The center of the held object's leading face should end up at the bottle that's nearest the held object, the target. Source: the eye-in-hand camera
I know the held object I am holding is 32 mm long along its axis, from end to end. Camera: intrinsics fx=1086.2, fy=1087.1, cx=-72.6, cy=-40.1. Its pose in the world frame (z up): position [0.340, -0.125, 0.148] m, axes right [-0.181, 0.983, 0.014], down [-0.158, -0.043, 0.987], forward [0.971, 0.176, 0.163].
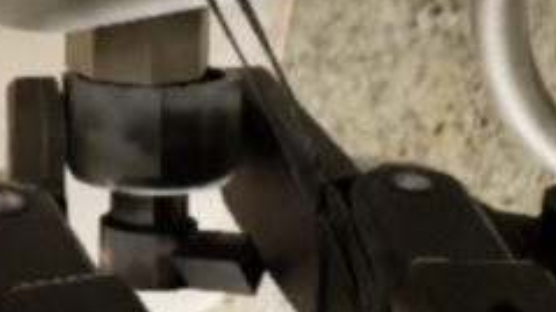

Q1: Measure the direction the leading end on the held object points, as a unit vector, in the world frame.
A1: [0.08, 0.03, -1.00]

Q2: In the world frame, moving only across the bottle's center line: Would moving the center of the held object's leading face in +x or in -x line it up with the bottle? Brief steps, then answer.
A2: Move right ≈ -1.9 mm, along [-0.37, 0.93, 0.00]
Move away from the camera ≈ -5.5 mm, along [0.93, 0.37, 0.00]
x: -1.9 × -0.37 + -5.5 × 0.93 = -4.4 mm
Answer: -x

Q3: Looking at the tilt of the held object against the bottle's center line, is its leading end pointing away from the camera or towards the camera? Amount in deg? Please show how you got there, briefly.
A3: Leading end at (150, 70)
30 mm back along its center line: (147, 273)
If it were straight, that would be at (146, 266)
The difference has a component of 7.9 px towards the camera
At about 2.97 px/mm, that's 7.9 / 2.97 = 2.7 mm
Its back end leans asin(2.7 / 30) = 5° that way, so its leading end points away from the camera
Answer: 5° away

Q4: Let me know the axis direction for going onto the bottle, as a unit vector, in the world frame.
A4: [0.00, 0.00, -1.00]

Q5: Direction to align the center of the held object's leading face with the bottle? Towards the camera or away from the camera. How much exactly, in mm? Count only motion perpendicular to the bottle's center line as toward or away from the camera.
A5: 5.5 mm towards

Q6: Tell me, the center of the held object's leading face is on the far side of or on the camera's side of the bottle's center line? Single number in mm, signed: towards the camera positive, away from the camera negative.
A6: -5.5
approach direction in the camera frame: [-0.01, -0.99, -0.16]
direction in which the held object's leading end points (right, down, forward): [0.00, -1.00, -0.08]
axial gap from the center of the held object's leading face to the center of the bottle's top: 2.1 mm
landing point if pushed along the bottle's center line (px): (150, 56)
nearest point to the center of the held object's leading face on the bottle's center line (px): (136, 80)
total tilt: 5°
